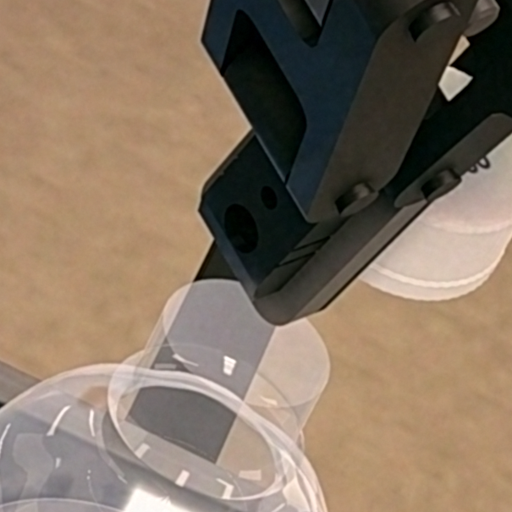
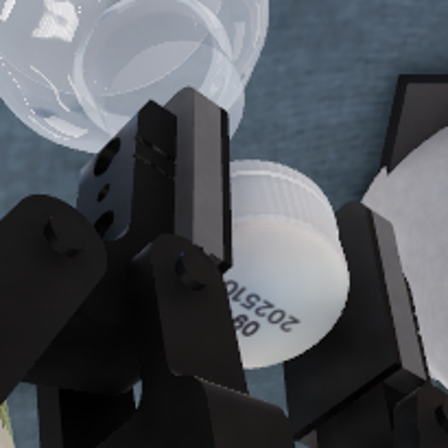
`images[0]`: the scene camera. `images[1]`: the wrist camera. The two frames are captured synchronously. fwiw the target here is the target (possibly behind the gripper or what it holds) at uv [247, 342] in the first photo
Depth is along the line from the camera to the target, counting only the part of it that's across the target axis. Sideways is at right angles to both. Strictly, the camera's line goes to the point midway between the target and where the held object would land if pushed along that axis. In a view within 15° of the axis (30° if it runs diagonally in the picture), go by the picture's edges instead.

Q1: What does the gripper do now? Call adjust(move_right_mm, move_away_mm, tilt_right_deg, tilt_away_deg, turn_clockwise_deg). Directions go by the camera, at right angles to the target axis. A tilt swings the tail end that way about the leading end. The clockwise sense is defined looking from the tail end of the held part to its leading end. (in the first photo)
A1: adjust(-9.8, -5.0, -3, 9, 0)
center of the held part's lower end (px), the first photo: (397,209)
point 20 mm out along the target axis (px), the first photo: (299,238)
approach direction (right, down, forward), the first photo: [-0.38, 0.66, 0.64]
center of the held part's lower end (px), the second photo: (241,241)
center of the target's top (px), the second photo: (175,108)
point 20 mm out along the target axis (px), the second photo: (206,162)
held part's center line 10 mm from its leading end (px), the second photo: (250,279)
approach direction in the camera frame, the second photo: [-0.30, -0.54, 0.79]
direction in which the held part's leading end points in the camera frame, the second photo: [-0.15, -0.58, 0.80]
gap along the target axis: 28.2 mm
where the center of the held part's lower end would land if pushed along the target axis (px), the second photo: (196,158)
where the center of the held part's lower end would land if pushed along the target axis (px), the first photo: (319,355)
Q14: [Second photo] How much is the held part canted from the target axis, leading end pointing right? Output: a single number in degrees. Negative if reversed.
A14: 9
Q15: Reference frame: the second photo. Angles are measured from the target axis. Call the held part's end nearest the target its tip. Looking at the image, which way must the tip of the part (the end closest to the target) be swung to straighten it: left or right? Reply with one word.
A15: left
